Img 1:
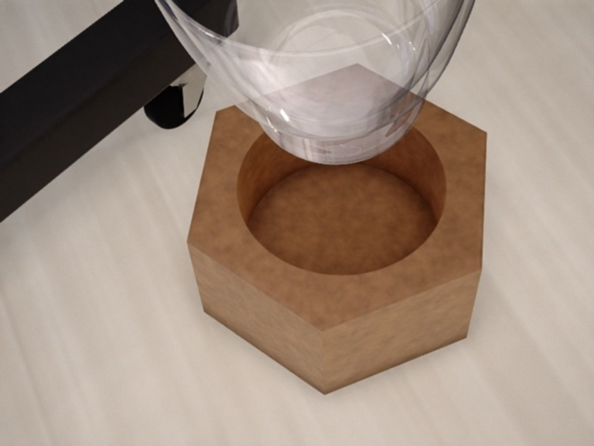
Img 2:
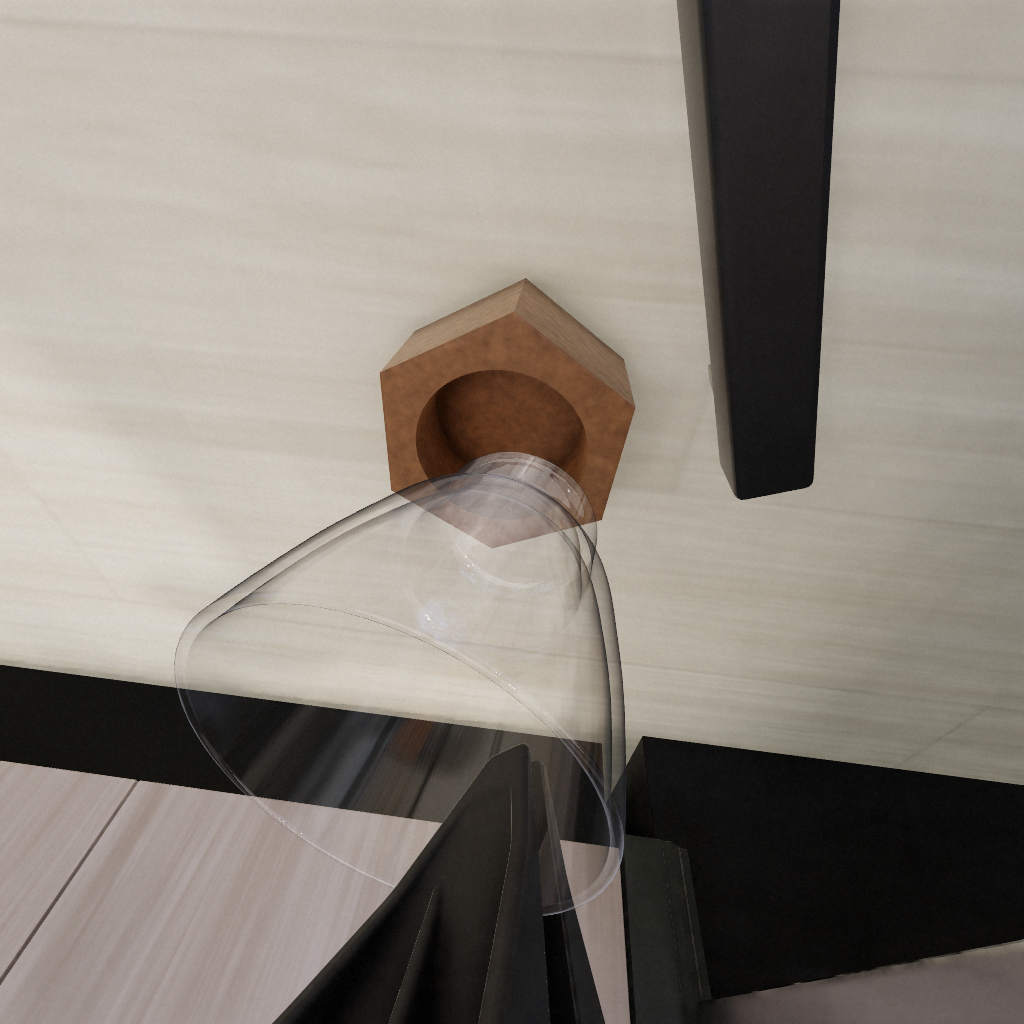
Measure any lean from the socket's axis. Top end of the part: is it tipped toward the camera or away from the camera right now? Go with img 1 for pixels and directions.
toward
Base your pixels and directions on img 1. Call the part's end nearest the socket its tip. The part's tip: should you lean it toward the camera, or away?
toward
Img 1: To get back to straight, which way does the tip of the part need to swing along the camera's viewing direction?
Toward the camera
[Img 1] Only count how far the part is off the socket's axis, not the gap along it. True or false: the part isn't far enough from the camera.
False
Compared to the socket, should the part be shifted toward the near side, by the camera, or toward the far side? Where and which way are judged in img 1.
Toward the near side, 13.1 mm.
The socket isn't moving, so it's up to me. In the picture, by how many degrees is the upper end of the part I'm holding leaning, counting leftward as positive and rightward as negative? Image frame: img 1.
4°
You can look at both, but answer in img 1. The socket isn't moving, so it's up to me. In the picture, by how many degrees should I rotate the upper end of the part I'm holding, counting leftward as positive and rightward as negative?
-4°
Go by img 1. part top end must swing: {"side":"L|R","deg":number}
{"side":"R","deg":4}
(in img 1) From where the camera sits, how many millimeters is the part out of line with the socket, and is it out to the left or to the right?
0.7 mm, to the left
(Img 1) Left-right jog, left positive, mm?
-0.7 mm
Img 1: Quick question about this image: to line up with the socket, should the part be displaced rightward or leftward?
It should be displaced rightward.
